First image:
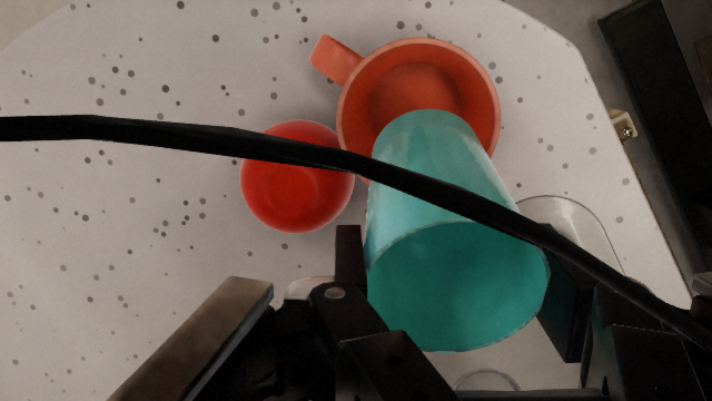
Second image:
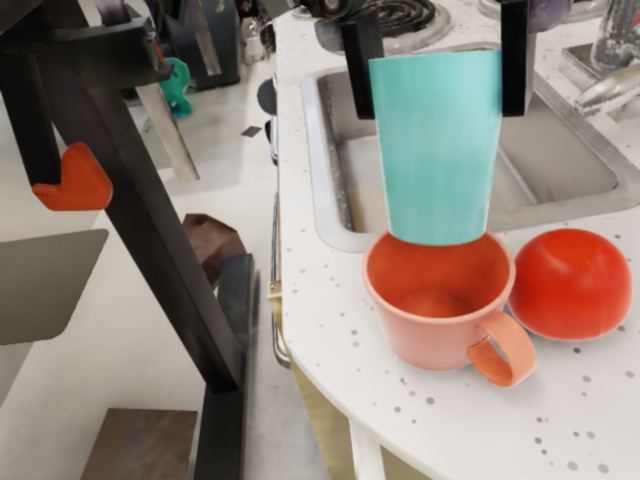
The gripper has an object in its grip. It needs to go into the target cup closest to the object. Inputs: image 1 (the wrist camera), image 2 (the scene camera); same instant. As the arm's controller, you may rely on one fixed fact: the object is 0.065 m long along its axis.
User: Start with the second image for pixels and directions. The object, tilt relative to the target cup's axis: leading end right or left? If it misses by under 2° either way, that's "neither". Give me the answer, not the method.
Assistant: neither
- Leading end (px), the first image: (425, 154)
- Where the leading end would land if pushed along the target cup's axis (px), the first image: (424, 151)
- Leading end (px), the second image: (435, 231)
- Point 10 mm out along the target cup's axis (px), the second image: (436, 244)
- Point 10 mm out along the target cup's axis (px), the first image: (418, 126)
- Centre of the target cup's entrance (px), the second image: (435, 262)
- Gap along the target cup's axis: 7.3 mm
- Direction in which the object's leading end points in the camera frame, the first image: [-0.02, -0.60, 0.80]
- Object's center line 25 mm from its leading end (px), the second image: (436, 168)
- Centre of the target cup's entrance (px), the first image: (417, 122)

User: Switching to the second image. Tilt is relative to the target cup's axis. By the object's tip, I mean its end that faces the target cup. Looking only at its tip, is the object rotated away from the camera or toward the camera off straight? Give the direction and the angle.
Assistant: Toward the camera, 23°
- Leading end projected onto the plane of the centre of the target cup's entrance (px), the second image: (435, 244)

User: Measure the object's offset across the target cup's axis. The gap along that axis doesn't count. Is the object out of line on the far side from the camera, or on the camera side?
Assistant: On the far side from the camera, 10.6 mm.

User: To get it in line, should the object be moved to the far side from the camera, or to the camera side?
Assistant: To the camera side, 10.6 mm.
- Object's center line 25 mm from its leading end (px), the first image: (434, 198)

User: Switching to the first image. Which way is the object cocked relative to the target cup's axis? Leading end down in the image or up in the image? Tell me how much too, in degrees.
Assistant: 22° up

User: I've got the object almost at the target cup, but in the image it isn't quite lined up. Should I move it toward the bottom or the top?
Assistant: top

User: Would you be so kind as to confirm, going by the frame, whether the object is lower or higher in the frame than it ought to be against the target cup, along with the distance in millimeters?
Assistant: Lower, 10.2 mm
